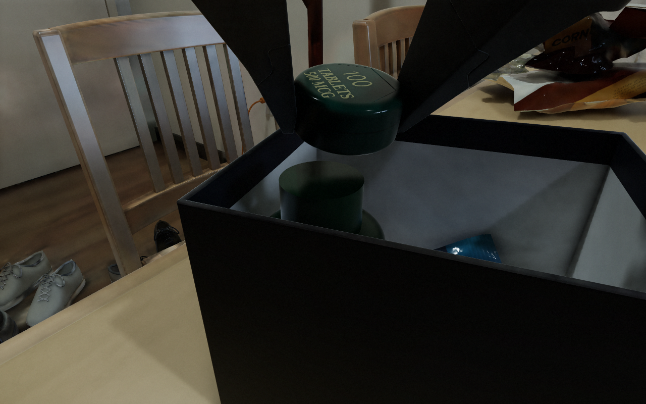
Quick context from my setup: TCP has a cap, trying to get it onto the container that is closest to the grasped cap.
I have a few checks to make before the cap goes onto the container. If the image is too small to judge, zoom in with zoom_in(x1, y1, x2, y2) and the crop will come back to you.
zoom_in(230, 0, 470, 240)
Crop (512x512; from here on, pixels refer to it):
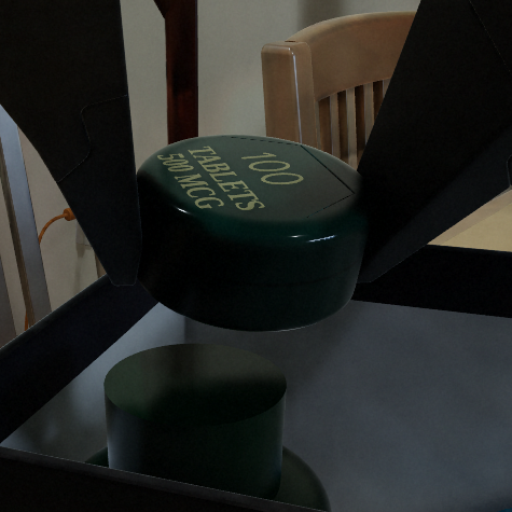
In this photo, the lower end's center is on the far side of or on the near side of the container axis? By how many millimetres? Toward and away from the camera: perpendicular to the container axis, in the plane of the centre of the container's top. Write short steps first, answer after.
Lower end at [244, 271], container at [195, 380]
Gap along the axis ≈ 13.6 mm
Pushed straight on, it lands at [242, 341]
Its miss has a component of 40.3 px to the far side
Scale that way ≈ 2.4 px/mm
Offset = 40.3 / 2.4 = 16.8 mm
Final answer: Far side, 16.8 mm
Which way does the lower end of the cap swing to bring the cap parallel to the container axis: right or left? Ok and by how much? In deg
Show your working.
Lower end at [244, 271]
10 mm back along its center line: [251, 220]
If it were straight, that would be at [246, 216]
The difference has a component of 4.5 px right
At about 5.82 px/mm, that's 4.5 / 5.82 = 0.8 mm
Its tail end leans asin(0.8 / 10) = 5° that way, so its lower end points left
Final answer: Right, 5°
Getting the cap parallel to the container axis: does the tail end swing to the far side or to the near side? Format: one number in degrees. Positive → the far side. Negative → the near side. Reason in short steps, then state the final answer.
If it were straight, the cap would be seen about 71° from end-on
It's seen about 60° from end-on
Its tail end leans 71 - 60 = 11° to the near side, so its lower end points to the far side
Final answer: 11
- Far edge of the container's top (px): [197, 343]
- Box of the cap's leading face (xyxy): [133, 220, 354, 334]
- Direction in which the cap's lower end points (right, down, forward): [-0.08, 0.75, 0.65]
